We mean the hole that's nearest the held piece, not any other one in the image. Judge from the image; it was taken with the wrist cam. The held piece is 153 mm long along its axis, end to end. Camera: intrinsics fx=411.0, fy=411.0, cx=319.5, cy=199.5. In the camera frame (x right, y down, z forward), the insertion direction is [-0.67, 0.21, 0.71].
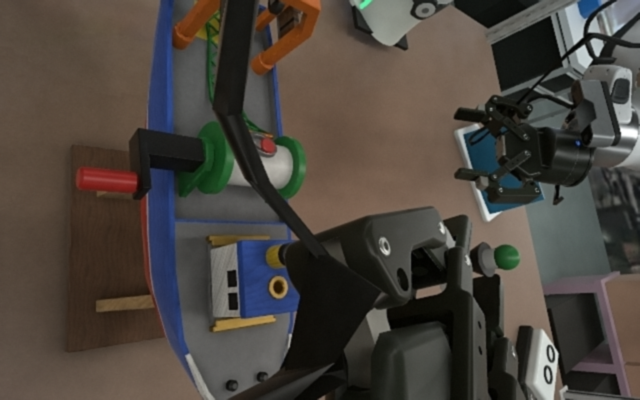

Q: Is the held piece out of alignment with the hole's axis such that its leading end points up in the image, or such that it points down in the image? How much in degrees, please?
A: Down, 1°
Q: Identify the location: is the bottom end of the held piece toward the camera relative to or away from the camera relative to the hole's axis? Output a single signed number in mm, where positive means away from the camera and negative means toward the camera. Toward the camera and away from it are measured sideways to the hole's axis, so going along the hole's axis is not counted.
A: -4.4
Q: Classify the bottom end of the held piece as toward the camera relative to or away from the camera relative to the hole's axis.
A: Toward
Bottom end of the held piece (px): [292, 283]
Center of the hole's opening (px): [278, 287]
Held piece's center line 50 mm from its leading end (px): [344, 276]
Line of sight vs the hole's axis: 37°
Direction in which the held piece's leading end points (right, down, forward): [-0.67, 0.22, 0.71]
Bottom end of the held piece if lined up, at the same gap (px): [298, 285]
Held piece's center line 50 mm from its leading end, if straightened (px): [344, 277]
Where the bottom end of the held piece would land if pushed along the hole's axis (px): [273, 284]
